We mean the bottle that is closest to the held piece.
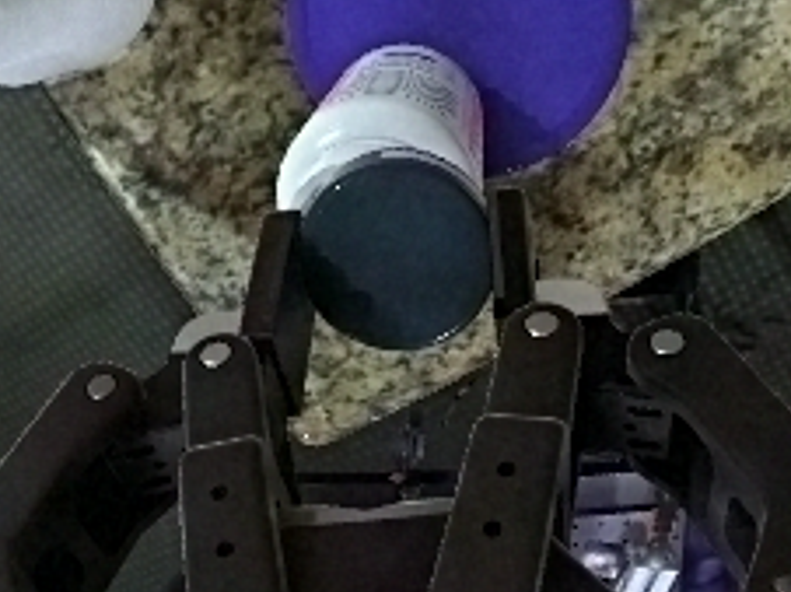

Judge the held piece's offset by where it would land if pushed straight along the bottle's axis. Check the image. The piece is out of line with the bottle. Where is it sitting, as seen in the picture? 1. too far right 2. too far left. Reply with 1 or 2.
1

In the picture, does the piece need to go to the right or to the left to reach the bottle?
It needs to go to the left.

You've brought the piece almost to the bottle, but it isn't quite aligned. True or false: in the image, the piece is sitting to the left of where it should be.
False

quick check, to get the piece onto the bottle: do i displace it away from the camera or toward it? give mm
away from the camera, 7 mm
